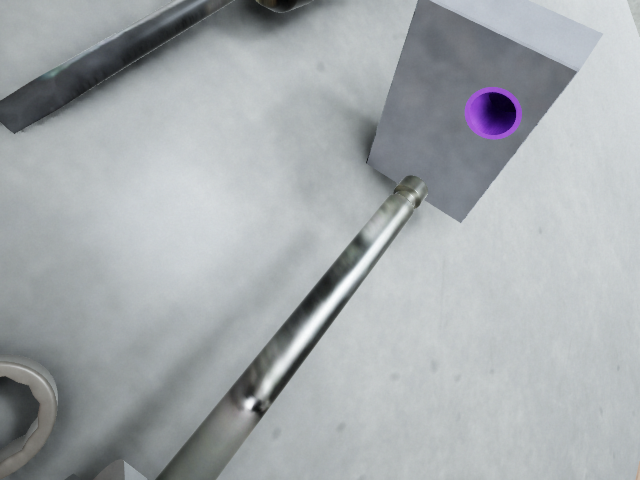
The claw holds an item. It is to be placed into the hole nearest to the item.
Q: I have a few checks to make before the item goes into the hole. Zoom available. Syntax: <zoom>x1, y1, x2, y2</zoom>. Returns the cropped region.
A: <zoom>330, 70, 570, 310</zoom>
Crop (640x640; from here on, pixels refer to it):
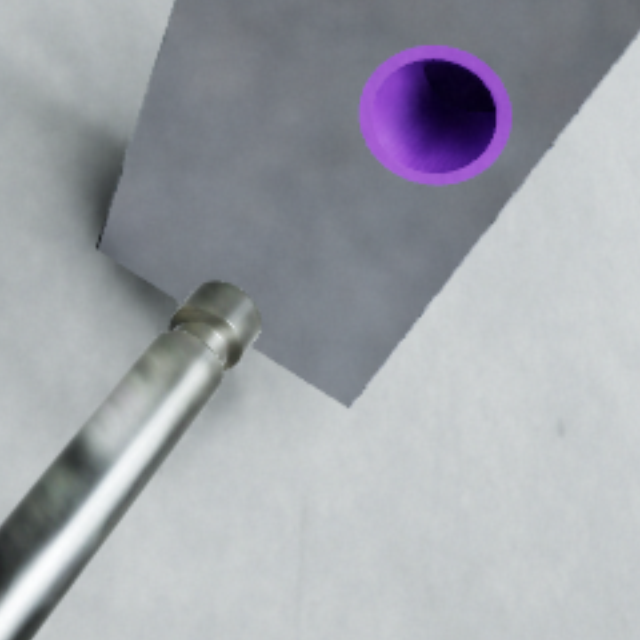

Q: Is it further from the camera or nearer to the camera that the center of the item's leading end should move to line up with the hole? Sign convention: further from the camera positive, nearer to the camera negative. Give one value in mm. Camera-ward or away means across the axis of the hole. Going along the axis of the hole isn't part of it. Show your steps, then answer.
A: Leading end at (226, 311), hole at (432, 118)
Gap along the axis ≈ 19.2 mm
Pushed straight in, it lands at (310, 213)
Its miss has a component of 148.9 px further from the camera
Scale that way ≈ 8.63 px/mm
Offset = 148.9 / 8.63 = 17.3 mm
=> -17.3

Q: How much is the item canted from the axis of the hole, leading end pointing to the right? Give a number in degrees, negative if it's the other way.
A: -2

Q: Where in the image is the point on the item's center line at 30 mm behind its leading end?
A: (69, 512)

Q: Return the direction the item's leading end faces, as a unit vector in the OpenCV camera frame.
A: [0.58, -0.65, 0.49]
